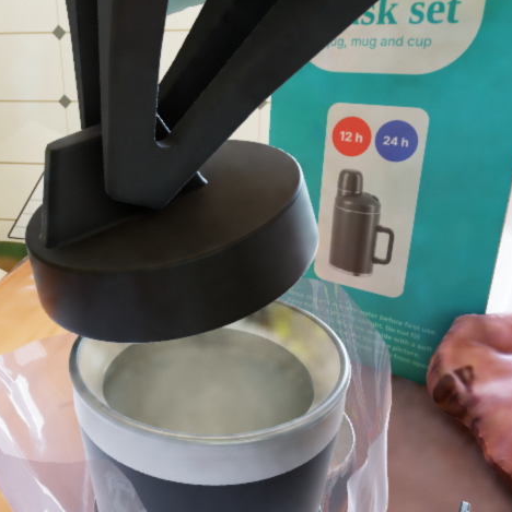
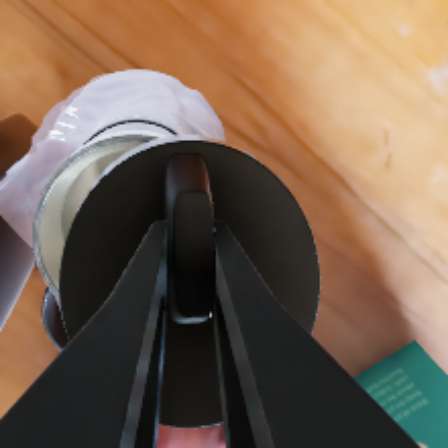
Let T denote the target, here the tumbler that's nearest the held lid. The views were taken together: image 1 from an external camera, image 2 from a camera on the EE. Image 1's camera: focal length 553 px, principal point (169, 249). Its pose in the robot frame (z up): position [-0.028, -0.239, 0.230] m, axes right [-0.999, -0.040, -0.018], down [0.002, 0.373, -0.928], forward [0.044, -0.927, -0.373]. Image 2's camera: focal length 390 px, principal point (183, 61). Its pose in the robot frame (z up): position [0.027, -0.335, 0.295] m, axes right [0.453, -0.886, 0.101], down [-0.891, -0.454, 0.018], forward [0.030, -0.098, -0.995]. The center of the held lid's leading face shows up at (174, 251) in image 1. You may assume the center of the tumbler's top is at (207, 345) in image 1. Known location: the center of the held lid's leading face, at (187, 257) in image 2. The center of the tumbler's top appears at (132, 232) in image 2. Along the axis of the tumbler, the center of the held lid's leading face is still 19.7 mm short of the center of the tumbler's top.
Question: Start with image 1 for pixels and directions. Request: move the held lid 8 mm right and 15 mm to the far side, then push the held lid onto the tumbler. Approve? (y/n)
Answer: No. That move goes the wrong way. Swing the held lid's rear end 12 degrees right and 9 degrees to the far side, pivoting on its leading end. Move the held lid 8 mm right and 15 mm to the near side. Then guide it straight on.
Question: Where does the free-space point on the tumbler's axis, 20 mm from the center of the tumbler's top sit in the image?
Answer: (207, 273)
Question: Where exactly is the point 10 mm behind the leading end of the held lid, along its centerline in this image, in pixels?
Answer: (166, 218)
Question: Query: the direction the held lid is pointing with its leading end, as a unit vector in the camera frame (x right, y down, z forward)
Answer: [0.22, 0.84, 0.49]
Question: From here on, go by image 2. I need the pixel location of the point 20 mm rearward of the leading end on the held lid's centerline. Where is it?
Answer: (192, 277)
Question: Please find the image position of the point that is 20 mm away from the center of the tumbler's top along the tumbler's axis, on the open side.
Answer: (130, 261)
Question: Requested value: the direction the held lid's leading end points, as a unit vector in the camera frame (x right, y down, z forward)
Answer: [-0.06, 0.23, 0.97]
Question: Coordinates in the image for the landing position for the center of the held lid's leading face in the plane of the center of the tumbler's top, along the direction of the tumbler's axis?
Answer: (181, 228)
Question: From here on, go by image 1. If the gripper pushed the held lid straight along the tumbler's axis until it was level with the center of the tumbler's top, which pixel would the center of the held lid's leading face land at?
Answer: (175, 316)
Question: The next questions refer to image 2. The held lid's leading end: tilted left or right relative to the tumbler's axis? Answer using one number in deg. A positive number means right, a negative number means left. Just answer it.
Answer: +1
